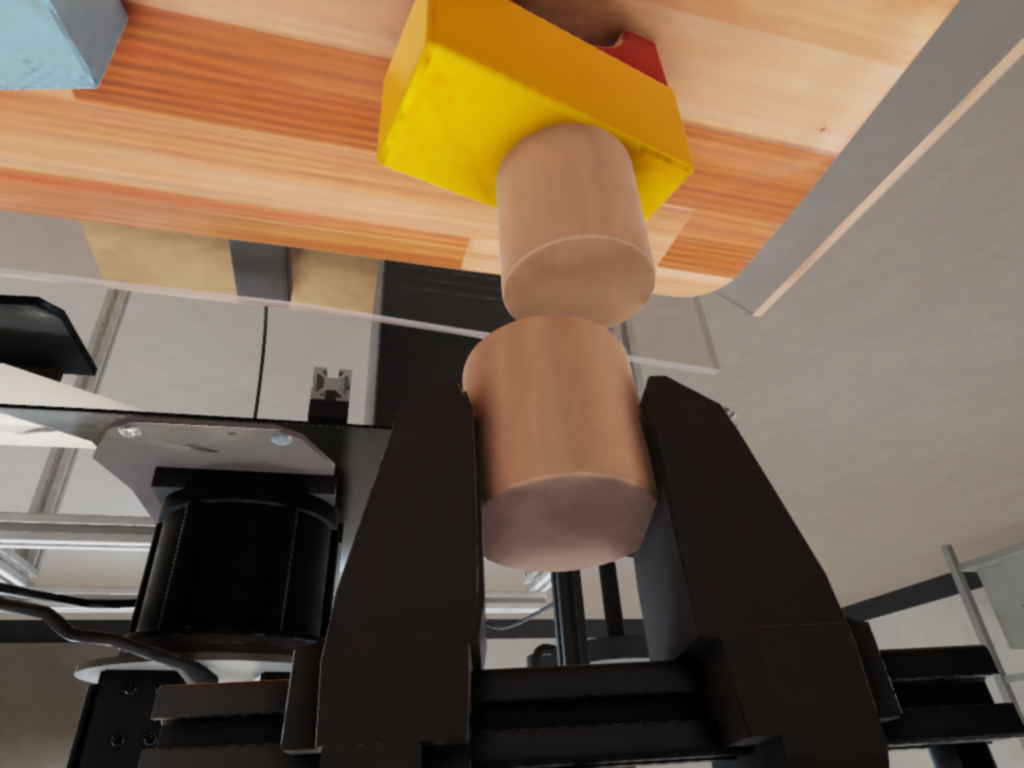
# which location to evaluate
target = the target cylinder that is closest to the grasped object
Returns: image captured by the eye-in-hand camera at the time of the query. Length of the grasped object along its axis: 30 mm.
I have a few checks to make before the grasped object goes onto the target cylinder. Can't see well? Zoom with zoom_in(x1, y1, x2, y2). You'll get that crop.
zoom_in(190, 110, 670, 590)
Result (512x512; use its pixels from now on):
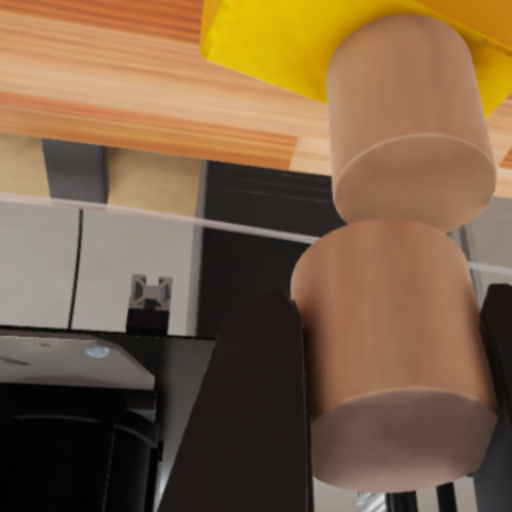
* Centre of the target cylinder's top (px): (415,194)
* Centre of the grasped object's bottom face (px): (379,281)
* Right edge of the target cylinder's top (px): (499,183)
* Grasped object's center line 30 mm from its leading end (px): (399,445)
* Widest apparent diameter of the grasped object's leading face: 177 px
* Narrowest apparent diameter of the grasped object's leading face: 118 px
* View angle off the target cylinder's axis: 51°
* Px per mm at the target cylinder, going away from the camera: 3.6
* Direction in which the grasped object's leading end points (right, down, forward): [-0.06, -0.75, 0.66]
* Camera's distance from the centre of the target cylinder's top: 11.9 cm
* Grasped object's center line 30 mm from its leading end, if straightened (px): (396,460)
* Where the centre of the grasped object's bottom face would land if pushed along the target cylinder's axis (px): (372,205)

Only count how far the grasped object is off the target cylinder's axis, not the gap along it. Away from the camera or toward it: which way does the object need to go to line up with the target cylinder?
toward

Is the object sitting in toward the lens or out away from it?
out

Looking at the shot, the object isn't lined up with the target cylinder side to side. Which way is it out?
Left

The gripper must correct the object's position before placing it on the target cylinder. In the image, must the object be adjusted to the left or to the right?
To the right

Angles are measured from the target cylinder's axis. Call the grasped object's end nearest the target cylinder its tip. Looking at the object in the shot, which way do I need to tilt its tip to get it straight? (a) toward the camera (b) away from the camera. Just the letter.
a

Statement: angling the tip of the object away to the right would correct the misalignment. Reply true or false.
true
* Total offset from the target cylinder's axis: 7.9 mm
